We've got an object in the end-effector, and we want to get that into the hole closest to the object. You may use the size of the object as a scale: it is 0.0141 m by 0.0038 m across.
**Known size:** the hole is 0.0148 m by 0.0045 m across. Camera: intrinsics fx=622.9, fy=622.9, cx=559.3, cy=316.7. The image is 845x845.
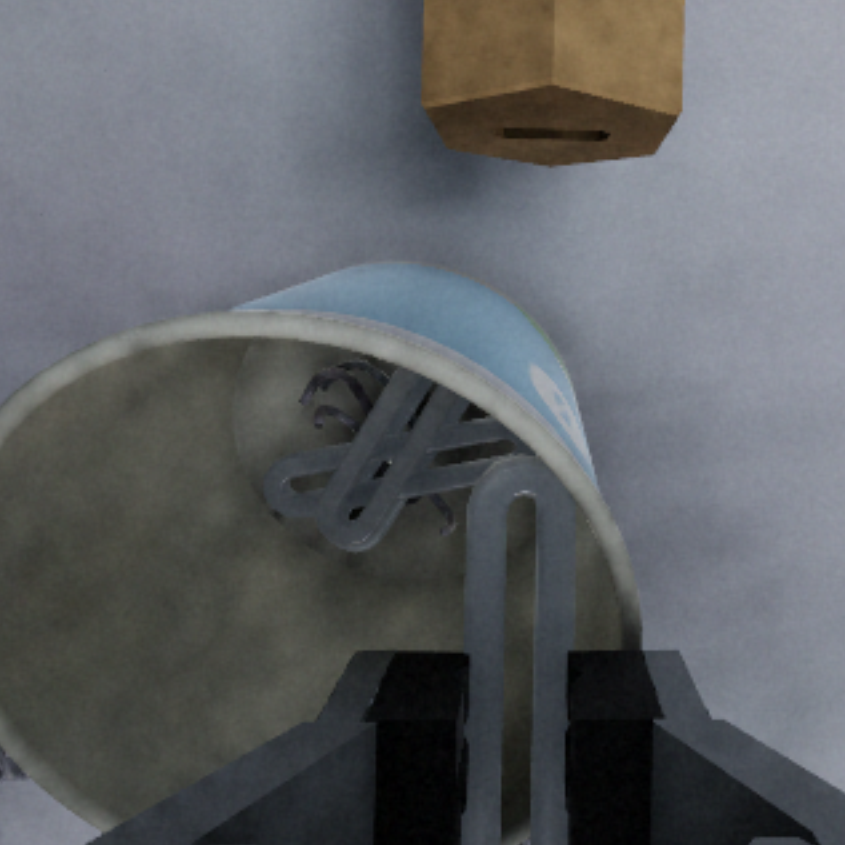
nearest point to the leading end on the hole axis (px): (543, 457)
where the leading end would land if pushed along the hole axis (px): (531, 135)
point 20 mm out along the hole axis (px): (547, 289)
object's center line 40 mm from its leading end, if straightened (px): (515, 765)
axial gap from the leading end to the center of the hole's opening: 41.7 mm
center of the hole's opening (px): (551, 134)
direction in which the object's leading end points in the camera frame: [0.02, -1.00, 0.02]
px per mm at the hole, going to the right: 7.7
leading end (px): (523, 455)
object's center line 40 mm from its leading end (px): (516, 767)
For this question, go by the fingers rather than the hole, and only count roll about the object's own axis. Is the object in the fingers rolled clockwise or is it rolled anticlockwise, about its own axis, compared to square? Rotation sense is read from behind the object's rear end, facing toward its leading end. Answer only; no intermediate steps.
clockwise
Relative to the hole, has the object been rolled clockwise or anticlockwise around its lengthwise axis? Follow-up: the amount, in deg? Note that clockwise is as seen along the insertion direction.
clockwise, 12.6°
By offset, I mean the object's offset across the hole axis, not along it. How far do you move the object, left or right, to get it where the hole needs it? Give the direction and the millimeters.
2.6 mm right
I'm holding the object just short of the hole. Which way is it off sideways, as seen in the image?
Left.
